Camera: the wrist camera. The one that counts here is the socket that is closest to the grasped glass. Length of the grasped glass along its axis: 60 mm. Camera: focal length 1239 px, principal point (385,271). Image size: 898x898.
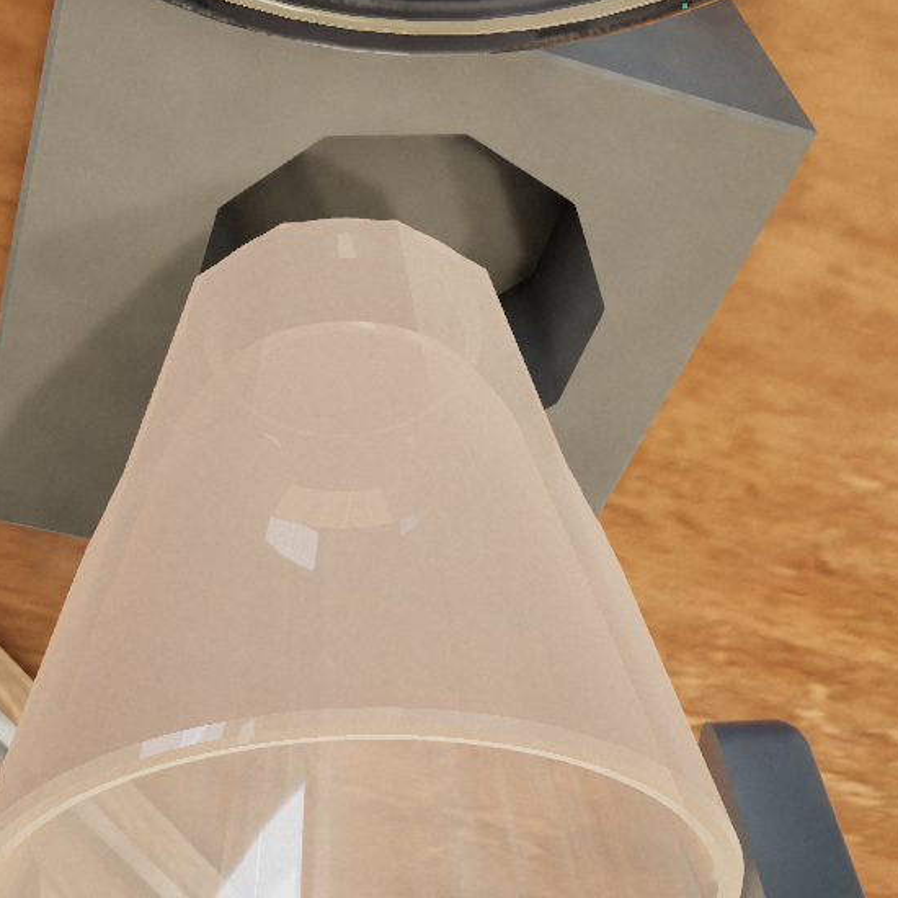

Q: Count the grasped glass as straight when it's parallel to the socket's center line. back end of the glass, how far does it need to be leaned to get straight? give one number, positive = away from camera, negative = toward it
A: -6.0°
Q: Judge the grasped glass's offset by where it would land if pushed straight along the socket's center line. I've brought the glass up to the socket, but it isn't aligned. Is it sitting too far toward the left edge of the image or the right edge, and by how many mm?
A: The left edge, 5.9 mm
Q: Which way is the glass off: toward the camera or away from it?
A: Toward the camera, 4.1 mm.
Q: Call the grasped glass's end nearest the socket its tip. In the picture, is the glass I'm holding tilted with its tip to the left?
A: Yes
